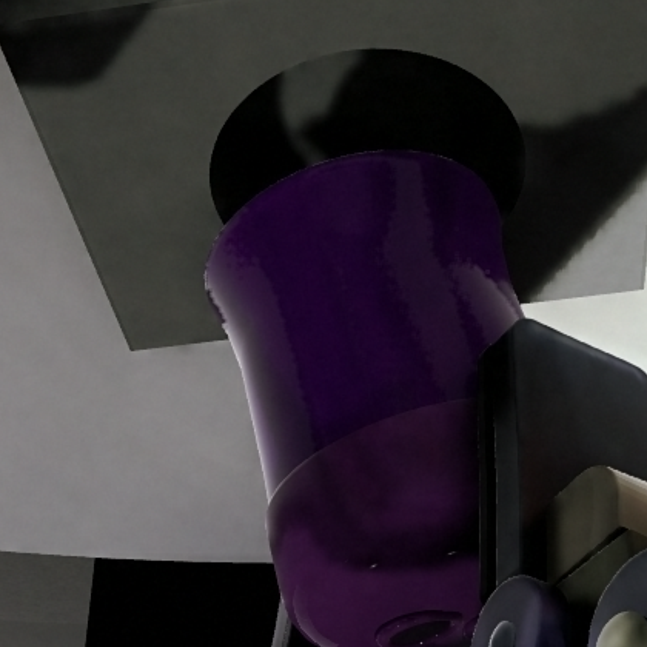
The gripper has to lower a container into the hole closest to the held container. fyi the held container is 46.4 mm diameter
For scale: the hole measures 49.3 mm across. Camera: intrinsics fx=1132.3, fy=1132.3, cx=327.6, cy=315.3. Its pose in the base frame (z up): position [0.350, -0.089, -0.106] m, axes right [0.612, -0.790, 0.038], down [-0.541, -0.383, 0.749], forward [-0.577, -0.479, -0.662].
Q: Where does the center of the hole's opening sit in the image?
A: (367, 180)
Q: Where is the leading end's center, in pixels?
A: (351, 250)
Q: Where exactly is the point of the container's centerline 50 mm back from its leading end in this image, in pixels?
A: (445, 547)
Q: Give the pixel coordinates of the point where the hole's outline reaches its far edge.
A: (375, 287)
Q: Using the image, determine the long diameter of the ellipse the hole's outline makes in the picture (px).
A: 316 px
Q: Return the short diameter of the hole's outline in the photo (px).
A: 238 px
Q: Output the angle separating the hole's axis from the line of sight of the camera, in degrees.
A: 42°
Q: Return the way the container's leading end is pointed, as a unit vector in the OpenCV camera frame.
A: [-0.24, -0.81, 0.54]
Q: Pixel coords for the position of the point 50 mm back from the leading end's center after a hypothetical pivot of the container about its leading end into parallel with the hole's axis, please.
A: (371, 533)
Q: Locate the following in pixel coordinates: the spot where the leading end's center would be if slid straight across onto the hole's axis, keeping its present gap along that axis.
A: (371, 222)
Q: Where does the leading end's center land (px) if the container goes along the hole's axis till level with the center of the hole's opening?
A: (348, 208)
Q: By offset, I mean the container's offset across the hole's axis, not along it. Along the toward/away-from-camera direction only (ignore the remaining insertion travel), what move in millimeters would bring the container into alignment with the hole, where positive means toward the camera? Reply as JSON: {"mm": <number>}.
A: {"mm": 5.6}
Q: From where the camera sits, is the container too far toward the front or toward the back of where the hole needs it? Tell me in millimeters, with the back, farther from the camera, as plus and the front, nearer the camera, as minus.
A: +5.6 mm
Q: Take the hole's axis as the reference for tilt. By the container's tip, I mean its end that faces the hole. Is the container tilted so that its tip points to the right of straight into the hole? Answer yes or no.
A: no
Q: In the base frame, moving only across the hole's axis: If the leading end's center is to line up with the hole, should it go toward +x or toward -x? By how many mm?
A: +x, 6.4 mm
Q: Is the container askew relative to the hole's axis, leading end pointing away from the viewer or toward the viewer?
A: toward
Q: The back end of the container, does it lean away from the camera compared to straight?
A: Yes
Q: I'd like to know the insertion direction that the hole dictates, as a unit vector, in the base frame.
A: [0.00, 0.00, -1.00]
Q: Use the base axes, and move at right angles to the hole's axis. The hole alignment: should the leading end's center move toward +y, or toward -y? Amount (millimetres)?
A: +y, 1.2 mm
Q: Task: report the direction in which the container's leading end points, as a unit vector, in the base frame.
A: [-0.02, 0.24, -0.97]
